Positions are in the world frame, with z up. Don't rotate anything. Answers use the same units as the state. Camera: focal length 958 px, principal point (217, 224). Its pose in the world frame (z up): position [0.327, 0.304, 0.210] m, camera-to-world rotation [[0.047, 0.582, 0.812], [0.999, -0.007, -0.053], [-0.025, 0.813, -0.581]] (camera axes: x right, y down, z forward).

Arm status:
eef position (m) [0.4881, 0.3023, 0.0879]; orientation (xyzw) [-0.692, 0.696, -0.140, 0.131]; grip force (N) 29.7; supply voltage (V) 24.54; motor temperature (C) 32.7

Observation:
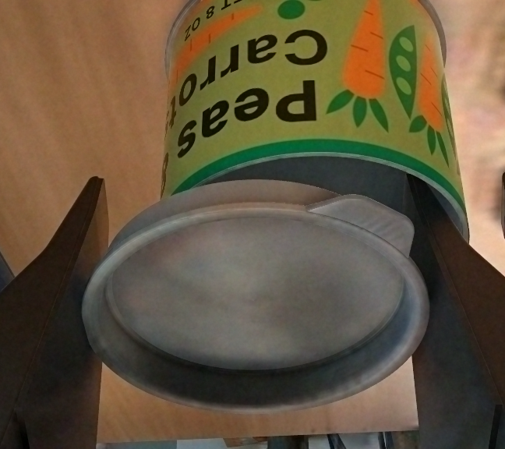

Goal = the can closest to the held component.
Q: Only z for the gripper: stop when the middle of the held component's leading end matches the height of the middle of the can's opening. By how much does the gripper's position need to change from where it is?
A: [0.0000, 0.0000, -0.0110]
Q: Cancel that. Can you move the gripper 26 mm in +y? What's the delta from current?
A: [0.0000, 0.0260, 0.0000]
